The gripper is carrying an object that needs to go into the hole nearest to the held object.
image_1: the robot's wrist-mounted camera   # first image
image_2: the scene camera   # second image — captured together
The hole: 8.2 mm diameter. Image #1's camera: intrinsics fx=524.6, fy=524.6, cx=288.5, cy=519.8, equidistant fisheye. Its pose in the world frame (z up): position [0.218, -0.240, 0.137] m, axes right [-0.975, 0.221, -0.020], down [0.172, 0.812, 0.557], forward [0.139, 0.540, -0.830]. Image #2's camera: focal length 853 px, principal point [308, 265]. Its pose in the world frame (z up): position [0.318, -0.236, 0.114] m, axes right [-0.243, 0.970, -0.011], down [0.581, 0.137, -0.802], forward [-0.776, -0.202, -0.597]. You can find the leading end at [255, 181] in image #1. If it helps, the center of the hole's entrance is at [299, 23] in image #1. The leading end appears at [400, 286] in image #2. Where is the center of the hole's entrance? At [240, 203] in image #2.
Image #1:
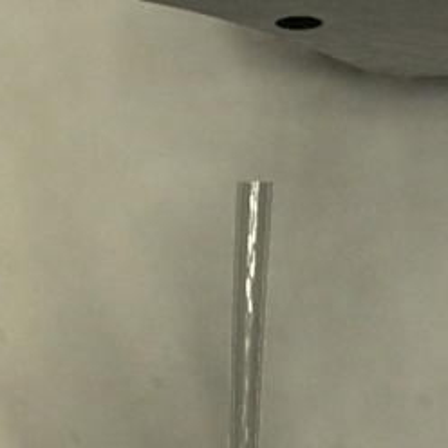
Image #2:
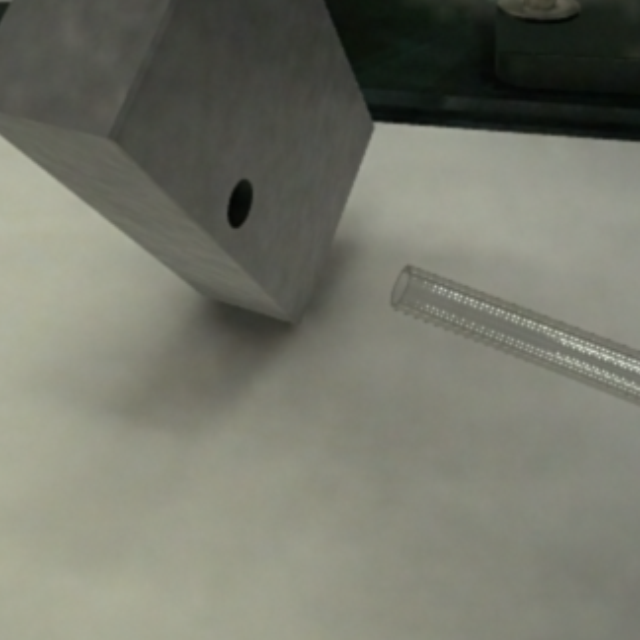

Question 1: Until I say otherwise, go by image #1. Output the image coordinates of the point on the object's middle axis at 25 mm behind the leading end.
[248, 313]
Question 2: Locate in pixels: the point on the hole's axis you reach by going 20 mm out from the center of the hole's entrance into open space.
[301, 125]
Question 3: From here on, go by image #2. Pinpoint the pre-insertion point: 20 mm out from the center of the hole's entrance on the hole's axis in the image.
[356, 233]
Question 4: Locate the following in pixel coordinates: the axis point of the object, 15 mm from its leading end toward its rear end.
[502, 326]
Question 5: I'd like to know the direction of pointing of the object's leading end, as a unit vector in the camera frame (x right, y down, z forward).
[-0.86, -0.34, 0.38]
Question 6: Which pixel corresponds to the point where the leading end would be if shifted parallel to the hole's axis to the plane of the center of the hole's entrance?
[214, 235]
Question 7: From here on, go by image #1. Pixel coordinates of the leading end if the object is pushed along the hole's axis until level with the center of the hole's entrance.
[251, 26]
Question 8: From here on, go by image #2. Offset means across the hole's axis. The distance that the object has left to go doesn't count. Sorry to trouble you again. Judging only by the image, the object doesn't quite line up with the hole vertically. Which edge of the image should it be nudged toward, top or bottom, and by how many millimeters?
Top, 5.7 mm
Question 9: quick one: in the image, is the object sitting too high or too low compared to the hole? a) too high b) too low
b
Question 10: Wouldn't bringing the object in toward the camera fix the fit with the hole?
No
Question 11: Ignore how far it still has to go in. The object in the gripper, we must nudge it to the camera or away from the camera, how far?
Away from the camera, 5.8 mm.
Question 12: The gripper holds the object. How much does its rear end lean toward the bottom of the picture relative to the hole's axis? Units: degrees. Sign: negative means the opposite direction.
5
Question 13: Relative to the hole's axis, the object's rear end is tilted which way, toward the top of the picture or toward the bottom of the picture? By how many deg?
Down, 5°
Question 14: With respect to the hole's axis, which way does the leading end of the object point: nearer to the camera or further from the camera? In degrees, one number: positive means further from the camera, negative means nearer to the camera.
2
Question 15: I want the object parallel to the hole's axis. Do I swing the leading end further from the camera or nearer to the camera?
Nearer
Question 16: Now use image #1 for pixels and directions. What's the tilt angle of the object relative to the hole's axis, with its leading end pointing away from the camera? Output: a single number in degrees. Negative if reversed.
-3
